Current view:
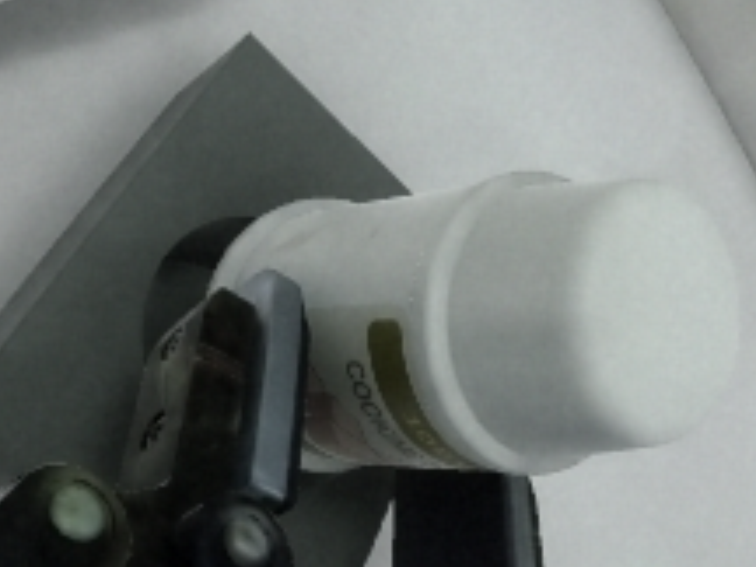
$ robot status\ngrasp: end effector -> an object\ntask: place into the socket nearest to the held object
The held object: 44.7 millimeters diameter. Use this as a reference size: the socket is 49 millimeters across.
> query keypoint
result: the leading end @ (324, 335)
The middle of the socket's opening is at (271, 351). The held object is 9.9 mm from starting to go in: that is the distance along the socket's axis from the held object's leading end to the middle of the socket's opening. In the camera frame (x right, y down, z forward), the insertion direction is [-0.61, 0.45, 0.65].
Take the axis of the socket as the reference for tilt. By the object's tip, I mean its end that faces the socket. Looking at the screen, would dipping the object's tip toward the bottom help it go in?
Yes
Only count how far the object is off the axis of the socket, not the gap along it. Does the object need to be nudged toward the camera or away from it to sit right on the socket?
Toward it
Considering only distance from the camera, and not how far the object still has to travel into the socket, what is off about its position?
It is too far from the camera
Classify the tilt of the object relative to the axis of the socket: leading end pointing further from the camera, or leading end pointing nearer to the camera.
further
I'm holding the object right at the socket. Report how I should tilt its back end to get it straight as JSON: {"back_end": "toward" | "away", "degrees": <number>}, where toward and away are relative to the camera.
{"back_end": "away", "degrees": 11}
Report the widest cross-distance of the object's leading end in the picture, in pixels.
269
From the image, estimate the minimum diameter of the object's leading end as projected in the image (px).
232
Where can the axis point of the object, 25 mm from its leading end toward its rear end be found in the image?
(418, 329)
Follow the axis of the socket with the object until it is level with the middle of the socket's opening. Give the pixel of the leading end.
(288, 349)
